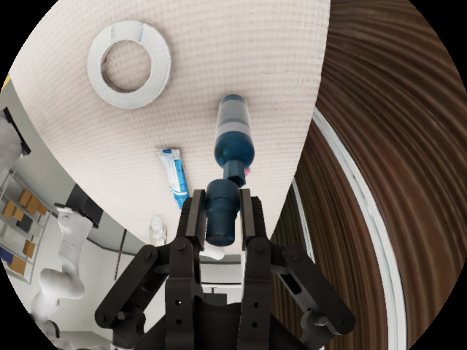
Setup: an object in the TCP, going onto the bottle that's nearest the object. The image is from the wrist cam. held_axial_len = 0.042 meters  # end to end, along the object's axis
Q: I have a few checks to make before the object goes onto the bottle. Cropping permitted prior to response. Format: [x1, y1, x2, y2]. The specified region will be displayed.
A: [170, 160, 290, 280]
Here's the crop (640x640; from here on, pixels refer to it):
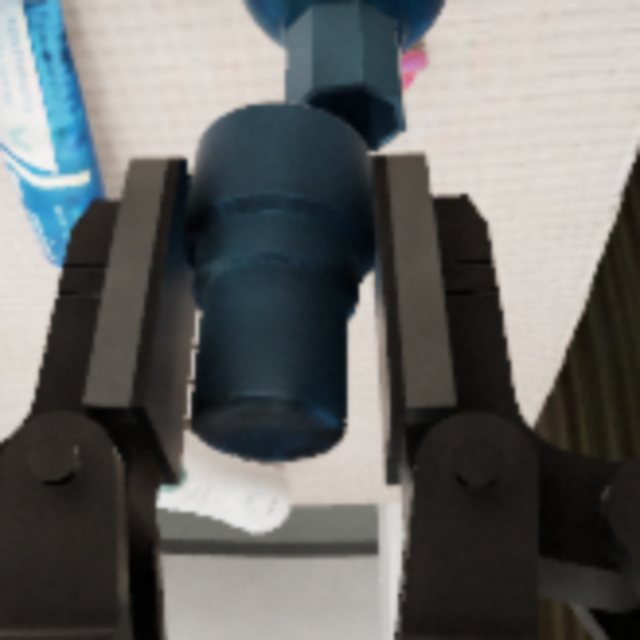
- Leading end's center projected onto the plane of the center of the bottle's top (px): (286, 96)

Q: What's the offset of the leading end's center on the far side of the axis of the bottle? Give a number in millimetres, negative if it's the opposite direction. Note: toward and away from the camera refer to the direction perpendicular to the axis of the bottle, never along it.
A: -6

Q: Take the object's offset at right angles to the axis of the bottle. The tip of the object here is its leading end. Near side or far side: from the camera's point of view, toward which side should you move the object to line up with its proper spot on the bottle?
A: Far side
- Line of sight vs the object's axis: 48°

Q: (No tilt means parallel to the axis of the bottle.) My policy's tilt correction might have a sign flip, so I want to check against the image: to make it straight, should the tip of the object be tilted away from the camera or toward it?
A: The tip should be tilted toward the camera.
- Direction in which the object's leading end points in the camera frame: [-0.02, -0.68, 0.74]
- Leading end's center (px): (284, 161)

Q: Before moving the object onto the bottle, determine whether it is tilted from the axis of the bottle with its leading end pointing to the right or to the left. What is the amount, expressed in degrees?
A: 0°
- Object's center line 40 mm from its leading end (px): (277, 423)
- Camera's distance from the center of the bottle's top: 13.8 cm
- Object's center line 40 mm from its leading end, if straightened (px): (278, 439)
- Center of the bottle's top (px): (346, 121)
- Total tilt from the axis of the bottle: 7°
